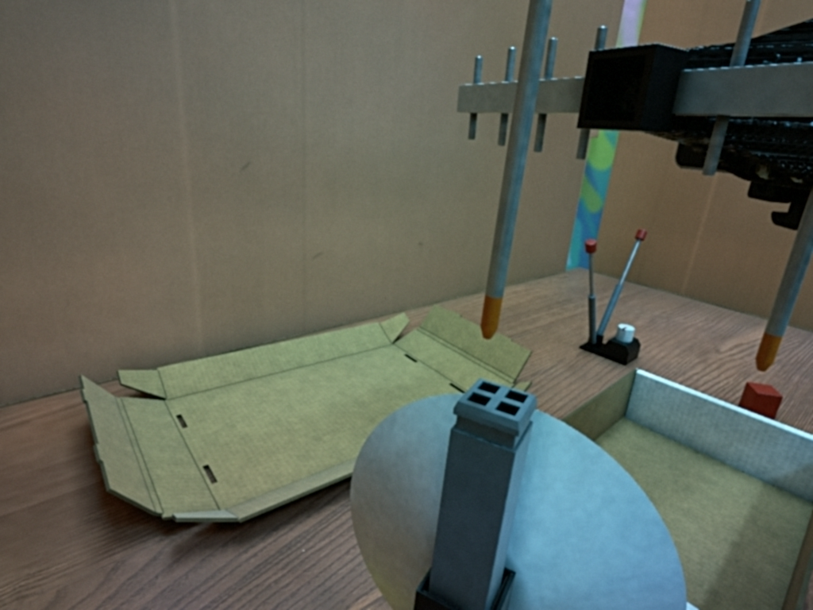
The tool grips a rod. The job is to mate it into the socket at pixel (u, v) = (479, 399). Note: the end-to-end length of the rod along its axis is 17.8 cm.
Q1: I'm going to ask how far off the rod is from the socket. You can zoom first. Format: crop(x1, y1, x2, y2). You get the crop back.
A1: crop(370, 230, 580, 440)
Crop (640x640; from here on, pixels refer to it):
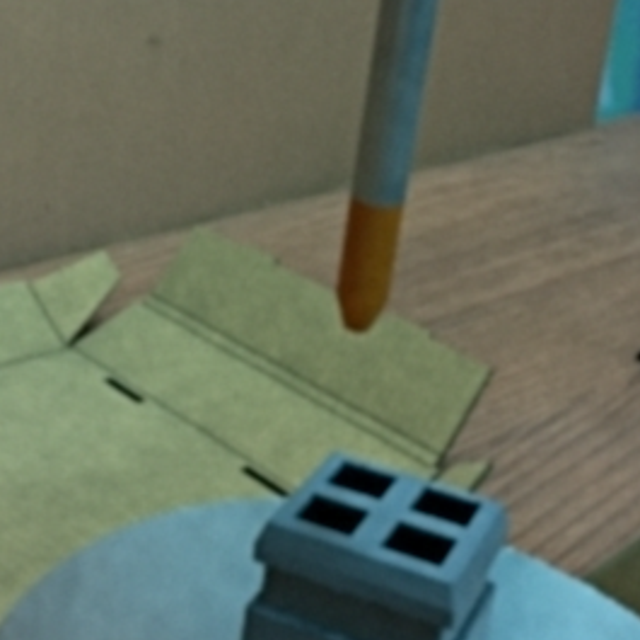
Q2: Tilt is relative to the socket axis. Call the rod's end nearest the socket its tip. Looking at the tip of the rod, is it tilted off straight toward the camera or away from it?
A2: Away
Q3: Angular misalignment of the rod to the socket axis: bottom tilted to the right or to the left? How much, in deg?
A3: Left, 1 deg
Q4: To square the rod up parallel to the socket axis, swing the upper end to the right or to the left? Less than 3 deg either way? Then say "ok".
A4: ok
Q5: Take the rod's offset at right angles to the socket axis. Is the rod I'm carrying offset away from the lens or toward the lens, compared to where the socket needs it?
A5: It's offset away from the lens.
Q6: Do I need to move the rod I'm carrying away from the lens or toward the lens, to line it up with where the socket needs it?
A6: I need to move it toward the lens.
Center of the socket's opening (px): (331, 515)
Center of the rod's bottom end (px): (356, 328)
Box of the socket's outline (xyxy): [291, 492, 371, 539]
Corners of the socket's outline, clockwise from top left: (313, 492), (371, 511), (350, 539), (291, 519)
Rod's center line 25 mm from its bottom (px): (395, 83)
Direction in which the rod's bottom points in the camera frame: [-0.07, 0.91, 0.40]
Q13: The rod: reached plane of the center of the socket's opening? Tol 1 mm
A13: No
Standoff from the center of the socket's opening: 17.0 mm
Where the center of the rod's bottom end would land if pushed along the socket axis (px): (334, 482)
